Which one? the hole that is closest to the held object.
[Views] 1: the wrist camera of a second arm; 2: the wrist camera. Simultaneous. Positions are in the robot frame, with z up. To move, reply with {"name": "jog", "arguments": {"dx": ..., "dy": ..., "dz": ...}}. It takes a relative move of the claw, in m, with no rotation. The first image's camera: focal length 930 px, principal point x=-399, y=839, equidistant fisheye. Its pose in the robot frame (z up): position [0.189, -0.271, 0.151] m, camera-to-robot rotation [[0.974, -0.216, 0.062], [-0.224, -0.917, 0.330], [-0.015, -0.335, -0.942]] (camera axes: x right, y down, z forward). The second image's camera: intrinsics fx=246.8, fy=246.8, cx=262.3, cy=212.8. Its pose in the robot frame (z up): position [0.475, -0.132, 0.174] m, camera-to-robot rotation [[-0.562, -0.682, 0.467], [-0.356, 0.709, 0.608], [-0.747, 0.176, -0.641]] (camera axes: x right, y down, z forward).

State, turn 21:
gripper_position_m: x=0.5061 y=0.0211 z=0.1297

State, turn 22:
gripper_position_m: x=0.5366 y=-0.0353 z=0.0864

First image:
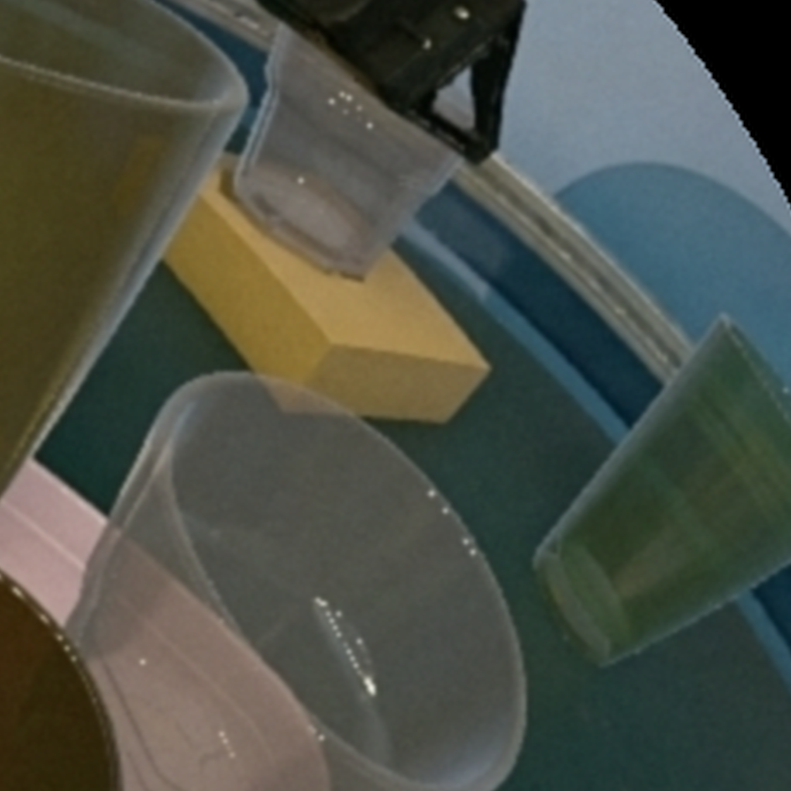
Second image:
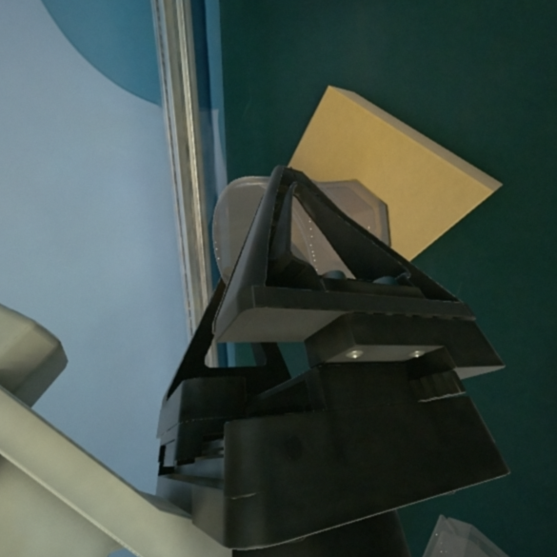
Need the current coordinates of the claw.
x=0.5366 y=-0.0353 z=0.0864
